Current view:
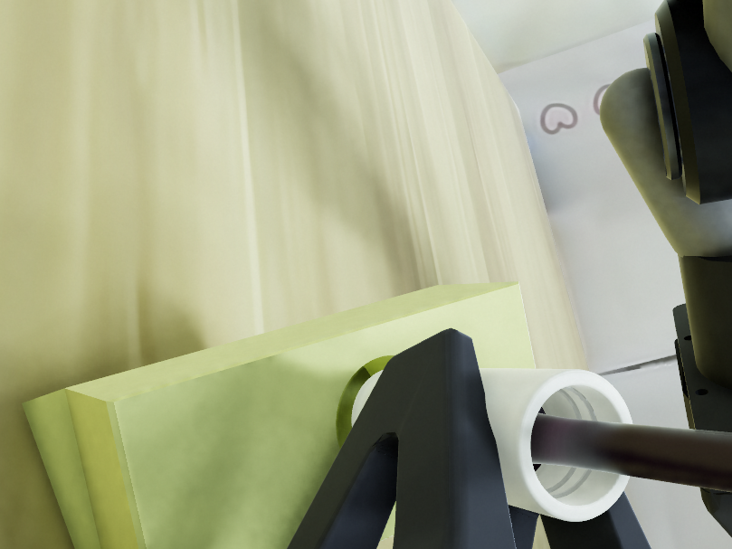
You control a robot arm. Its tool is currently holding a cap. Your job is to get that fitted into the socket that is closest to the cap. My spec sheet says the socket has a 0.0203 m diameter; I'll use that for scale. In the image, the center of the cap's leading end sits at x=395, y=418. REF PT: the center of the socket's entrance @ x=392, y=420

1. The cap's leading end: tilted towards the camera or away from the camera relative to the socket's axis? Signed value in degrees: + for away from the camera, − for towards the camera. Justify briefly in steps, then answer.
If it were straight, the cap would be seen about 35° from end-on
It's seen about 31° from end-on
Its tail end leans 35 - 31 = 4° towards the camera, so its leading end points away from the camera
Answer: +4
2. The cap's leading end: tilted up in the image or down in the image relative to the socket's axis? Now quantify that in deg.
Down, 1°
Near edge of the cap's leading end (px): x=350, y=410
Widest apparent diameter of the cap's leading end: 103 px
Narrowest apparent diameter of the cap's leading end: 88 px
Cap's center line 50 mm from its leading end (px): x=642, y=454
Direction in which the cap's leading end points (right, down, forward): [-0.40, 0.09, 0.91]
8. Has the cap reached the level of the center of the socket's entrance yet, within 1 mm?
Yes
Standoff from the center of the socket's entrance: 1.0 mm
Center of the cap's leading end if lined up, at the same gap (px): x=395, y=421
